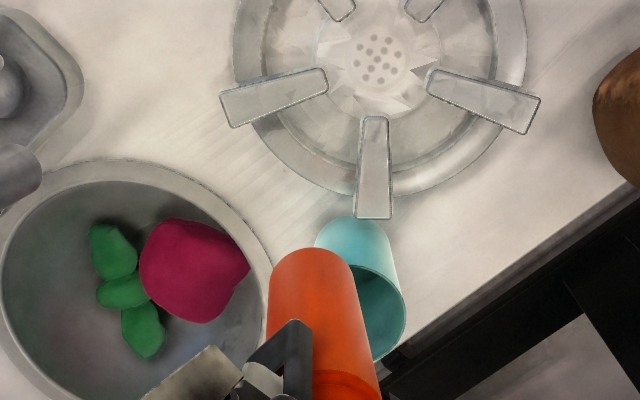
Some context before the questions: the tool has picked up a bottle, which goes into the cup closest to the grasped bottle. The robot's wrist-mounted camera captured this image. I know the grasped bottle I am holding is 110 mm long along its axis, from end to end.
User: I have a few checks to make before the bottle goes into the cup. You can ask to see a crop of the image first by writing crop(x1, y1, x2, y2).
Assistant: crop(90, 20, 470, 400)
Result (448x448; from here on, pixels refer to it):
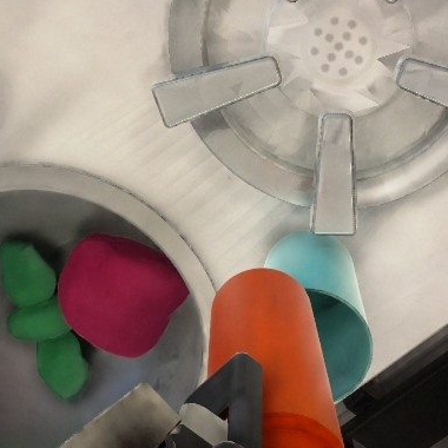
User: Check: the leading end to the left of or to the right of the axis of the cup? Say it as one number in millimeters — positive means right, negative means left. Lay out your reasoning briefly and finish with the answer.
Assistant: Leading end at [261, 312], cup at [305, 349]
Gap along the axis ≈ 6.0 mm
Pushed straight in, it lands at [262, 304]
Its miss has a component of 47.1 px left
Scale that way ≈ 2.88 px/mm
Offset = 47.1 / 2.88 = 16.4 mm
=> -16.4
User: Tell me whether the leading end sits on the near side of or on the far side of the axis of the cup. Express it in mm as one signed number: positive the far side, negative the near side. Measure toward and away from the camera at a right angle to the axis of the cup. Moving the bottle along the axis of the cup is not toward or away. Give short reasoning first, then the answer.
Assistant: Leading end at [261, 312], cup at [305, 349]
Gap along the axis ≈ 6.0 mm
Pushed straight in, it lands at [262, 304]
Its miss has a component of 40.6 px to the near side
Scale that way ≈ 2.57 px/mm
Offset = 40.6 / 2.57 = 15.8 mm
=> -15.8
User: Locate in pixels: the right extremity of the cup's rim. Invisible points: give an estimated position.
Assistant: [369, 357]
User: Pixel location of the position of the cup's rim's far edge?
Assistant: [298, 404]
